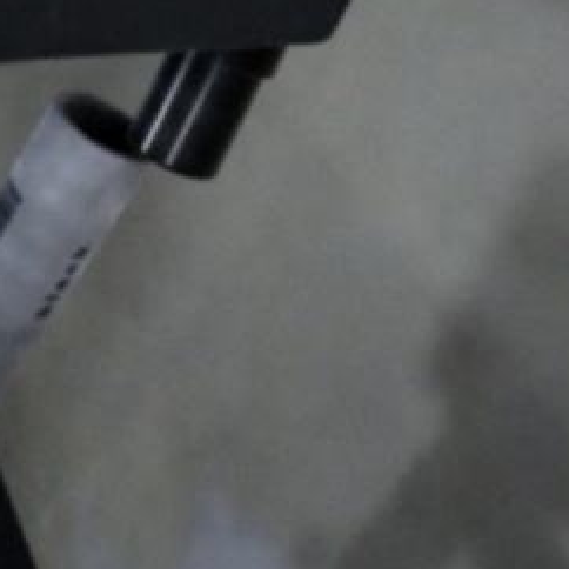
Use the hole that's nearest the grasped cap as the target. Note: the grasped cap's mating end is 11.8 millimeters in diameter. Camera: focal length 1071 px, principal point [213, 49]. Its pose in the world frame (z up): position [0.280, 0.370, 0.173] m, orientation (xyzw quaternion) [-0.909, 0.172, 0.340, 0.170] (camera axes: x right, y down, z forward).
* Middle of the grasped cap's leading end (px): [171, 157]
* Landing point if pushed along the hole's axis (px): [166, 165]
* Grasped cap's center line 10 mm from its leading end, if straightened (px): [214, 90]
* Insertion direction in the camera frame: [-0.52, 0.81, 0.28]
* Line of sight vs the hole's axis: 68°
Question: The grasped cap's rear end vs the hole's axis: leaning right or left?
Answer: Left
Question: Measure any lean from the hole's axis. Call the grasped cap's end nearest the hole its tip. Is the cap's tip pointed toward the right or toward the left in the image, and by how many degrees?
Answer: Toward the right, 7°
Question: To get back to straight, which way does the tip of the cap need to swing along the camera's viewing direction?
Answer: Away from the camera
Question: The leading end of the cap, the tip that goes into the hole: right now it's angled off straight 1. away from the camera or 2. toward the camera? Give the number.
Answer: 2
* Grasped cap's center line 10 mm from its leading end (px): [206, 83]
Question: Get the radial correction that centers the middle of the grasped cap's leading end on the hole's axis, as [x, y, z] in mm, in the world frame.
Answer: [-3.4, 6.0, 5.2]
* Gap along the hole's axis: 1.2 mm
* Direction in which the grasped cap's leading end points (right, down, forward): [-0.42, 0.89, 0.18]
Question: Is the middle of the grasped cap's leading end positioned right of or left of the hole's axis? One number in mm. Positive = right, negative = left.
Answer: 8.6
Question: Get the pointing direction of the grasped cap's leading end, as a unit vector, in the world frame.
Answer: [-0.78, -0.63, -0.01]
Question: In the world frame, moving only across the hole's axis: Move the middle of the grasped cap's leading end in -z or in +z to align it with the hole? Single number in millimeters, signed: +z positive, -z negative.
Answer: 5.2
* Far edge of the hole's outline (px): [118, 109]
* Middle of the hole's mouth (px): [107, 124]
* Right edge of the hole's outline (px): [150, 151]
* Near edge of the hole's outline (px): [95, 141]
